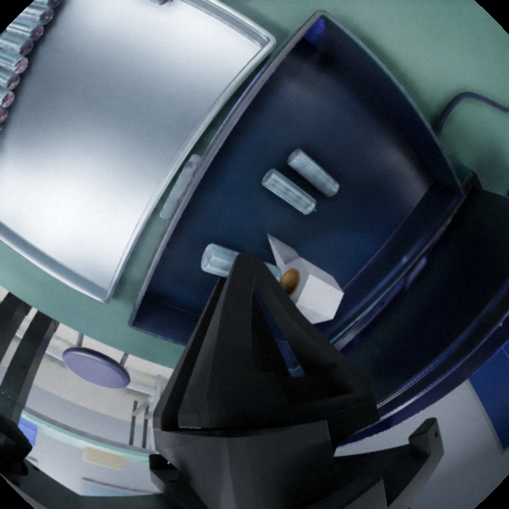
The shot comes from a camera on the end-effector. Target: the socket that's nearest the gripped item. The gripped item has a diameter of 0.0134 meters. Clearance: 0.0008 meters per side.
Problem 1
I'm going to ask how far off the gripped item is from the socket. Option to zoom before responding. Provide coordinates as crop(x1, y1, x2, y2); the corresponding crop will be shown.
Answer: crop(180, 190, 330, 340)
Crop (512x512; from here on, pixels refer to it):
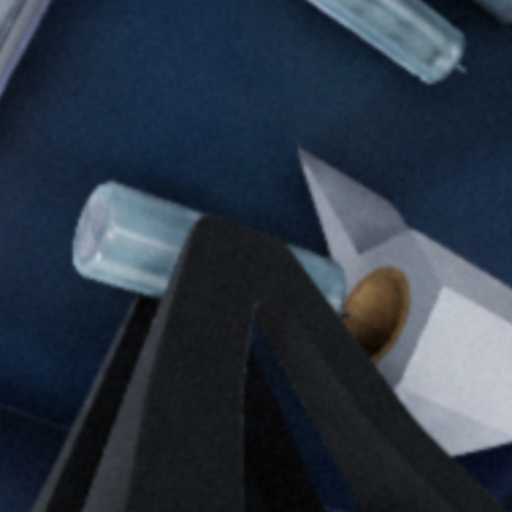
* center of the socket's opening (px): (370, 317)
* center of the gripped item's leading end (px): (343, 307)
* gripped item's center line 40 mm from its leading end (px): (121, 236)
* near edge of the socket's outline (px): (395, 330)
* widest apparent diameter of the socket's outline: 92 px
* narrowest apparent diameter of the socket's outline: 53 px
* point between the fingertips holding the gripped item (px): (210, 262)
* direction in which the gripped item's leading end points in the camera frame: [0.82, 0.30, 0.48]
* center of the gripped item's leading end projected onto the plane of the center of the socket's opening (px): (363, 317)
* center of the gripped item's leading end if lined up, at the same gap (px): (350, 307)

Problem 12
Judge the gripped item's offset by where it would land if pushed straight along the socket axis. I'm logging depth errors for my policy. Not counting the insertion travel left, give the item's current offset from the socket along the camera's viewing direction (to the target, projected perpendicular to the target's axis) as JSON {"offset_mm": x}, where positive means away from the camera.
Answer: {"offset_mm": 2}

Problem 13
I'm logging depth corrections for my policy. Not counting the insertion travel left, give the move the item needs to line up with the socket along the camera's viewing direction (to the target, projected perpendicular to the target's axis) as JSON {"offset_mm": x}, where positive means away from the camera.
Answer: {"offset_mm": -2}

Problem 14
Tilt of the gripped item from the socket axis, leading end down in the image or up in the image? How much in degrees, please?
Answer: up, 7 degrees

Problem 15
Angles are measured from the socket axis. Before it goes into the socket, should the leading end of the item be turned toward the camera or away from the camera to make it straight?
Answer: toward
